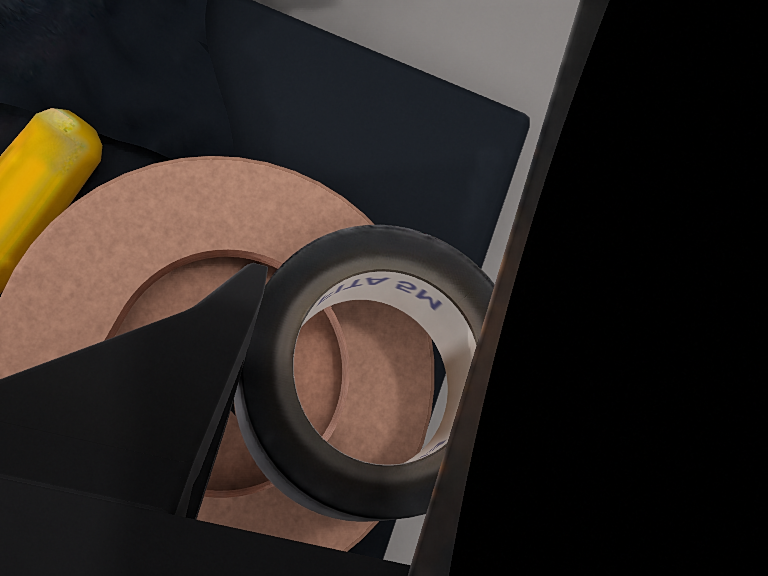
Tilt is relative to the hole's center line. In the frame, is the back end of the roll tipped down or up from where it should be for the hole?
up
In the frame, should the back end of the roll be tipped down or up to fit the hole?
down
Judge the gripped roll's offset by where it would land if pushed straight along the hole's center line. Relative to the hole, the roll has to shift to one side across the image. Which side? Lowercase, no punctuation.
left
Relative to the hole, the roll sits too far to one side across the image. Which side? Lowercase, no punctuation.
right
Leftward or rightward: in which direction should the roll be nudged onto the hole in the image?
Leftward
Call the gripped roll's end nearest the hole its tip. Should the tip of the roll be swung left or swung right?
It should be swung right.
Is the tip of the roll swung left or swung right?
It's swung left.
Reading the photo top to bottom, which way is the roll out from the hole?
Toward the bottom
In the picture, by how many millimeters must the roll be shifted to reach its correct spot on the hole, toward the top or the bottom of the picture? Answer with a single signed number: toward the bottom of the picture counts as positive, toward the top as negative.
-2 mm
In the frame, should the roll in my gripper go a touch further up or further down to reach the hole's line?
up
